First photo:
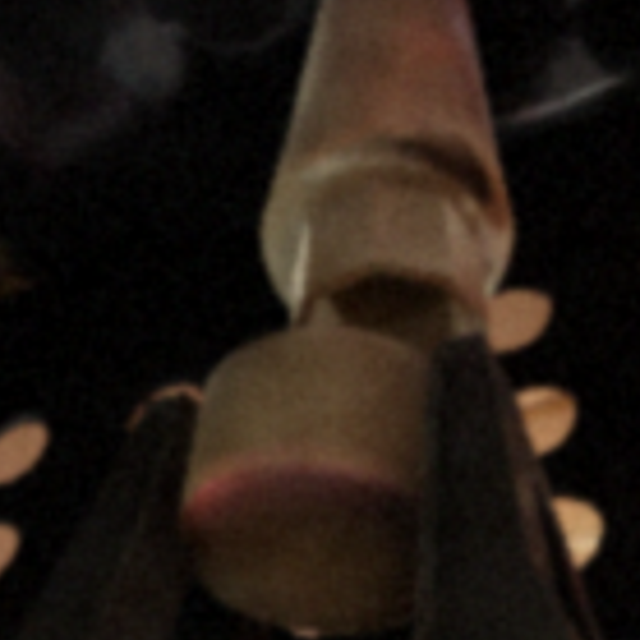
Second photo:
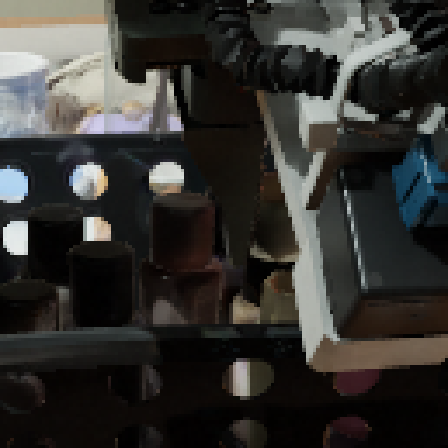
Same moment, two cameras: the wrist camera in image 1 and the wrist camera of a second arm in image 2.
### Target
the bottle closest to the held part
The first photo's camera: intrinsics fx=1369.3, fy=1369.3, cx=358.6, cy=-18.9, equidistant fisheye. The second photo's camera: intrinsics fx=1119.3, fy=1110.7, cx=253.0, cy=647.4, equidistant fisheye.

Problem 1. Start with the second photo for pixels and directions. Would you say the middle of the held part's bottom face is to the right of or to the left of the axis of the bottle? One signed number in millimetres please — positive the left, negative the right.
5.5
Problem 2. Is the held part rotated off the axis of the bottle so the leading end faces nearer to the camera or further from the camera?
Further
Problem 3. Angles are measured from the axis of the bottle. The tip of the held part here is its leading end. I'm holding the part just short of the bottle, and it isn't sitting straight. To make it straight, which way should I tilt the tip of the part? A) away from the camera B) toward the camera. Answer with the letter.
B
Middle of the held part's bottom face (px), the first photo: (334, 417)
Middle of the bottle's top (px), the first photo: (387, 343)
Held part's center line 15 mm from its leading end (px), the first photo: (320, 524)
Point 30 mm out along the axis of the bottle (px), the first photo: (390, 536)
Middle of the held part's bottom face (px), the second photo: (285, 245)
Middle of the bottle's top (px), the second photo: (299, 283)
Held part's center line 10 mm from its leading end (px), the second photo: (286, 215)
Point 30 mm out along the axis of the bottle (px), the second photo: (308, 195)
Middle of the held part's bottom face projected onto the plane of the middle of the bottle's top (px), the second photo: (282, 281)
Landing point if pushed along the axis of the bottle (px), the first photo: (337, 343)
